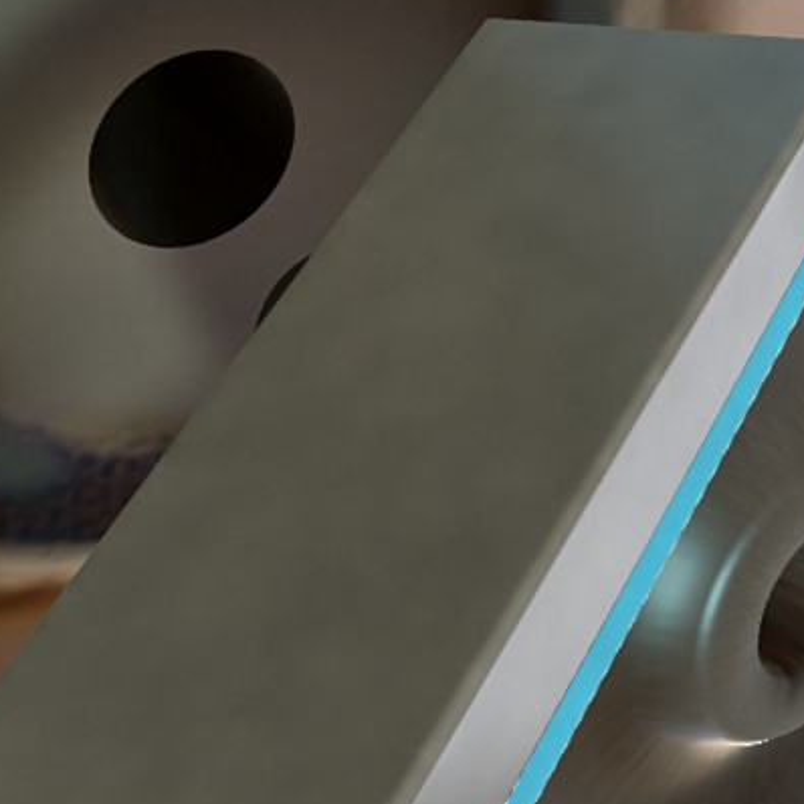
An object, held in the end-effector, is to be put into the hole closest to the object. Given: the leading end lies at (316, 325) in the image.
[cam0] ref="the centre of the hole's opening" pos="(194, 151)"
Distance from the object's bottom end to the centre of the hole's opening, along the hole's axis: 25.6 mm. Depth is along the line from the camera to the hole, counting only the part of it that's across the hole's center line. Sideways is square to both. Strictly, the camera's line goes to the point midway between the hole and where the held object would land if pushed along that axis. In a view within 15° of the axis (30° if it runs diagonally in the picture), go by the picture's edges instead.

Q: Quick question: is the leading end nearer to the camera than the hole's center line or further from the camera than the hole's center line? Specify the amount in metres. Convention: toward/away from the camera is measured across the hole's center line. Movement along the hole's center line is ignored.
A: 0.003 m further
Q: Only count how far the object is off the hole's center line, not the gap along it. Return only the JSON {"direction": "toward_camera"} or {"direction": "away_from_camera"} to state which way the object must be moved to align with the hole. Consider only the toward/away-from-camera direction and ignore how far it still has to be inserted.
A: {"direction": "toward_camera"}
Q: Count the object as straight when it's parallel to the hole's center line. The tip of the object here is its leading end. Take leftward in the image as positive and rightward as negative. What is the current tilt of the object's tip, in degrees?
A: 15°
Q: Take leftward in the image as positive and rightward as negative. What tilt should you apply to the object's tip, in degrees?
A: -15°
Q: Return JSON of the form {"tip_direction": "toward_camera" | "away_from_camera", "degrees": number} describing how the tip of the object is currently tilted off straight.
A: {"tip_direction": "away_from_camera", "degrees": 3}
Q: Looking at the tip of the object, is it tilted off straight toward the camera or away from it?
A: Away
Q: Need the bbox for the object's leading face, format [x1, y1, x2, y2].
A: [245, 244, 383, 404]
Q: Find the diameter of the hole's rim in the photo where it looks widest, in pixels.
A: 223
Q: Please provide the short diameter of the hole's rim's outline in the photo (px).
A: 179
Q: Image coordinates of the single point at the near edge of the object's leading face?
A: (272, 274)
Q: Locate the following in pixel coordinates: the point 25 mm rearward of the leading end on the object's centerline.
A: (514, 434)
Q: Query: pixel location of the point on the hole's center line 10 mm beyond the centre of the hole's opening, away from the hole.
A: (237, 204)
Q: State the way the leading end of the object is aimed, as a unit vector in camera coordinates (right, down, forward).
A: [-0.63, -0.35, 0.70]
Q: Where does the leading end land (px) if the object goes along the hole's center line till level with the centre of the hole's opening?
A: (198, 180)
